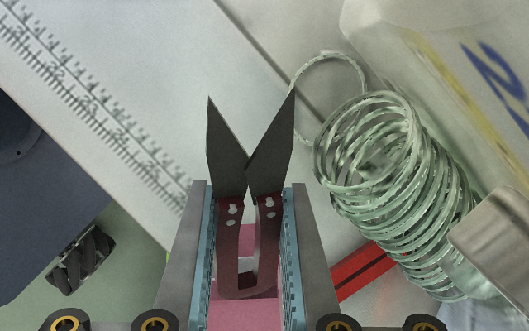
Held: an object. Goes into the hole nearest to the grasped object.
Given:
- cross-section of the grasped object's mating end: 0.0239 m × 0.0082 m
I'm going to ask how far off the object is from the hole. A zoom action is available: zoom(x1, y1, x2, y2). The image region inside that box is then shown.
zoom(140, 51, 420, 331)
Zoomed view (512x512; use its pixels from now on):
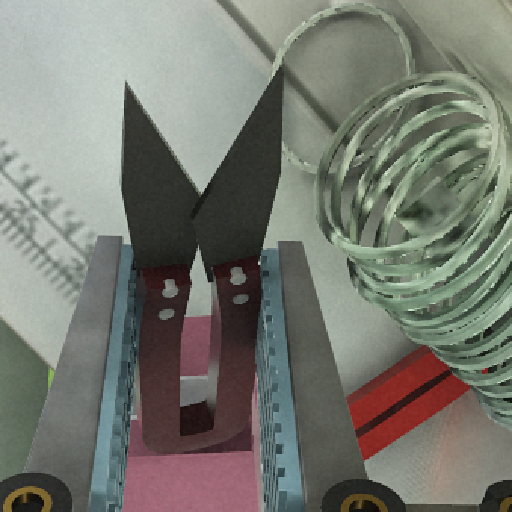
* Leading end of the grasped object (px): [192, 435]
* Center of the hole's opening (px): [166, 396]
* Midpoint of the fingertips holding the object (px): [198, 299]
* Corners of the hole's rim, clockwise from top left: [115, 383], [218, 377], [218, 411], [113, 416]
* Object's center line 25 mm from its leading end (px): [194, 382]
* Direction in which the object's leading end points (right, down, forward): [-0.05, 0.62, 0.78]
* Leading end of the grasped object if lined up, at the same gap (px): [164, 387]
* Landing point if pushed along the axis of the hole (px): [193, 444]
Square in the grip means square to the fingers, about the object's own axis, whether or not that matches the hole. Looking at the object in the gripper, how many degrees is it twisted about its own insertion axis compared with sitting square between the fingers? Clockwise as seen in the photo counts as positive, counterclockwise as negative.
-14°
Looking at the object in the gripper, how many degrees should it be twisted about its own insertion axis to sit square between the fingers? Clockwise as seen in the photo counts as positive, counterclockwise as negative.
14°
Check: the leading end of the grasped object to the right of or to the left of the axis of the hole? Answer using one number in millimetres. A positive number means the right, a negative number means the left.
4.2
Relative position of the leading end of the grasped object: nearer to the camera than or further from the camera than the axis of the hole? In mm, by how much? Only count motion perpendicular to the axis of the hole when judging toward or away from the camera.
14.0 mm nearer
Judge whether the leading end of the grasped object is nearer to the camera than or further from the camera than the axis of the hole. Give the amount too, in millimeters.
14.0 mm nearer
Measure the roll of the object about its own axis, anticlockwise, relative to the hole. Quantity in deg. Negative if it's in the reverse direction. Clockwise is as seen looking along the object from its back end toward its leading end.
13
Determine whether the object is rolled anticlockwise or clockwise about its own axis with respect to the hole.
Anticlockwise
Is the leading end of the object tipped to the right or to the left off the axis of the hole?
Left
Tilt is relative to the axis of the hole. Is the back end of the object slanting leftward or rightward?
It slants rightward.
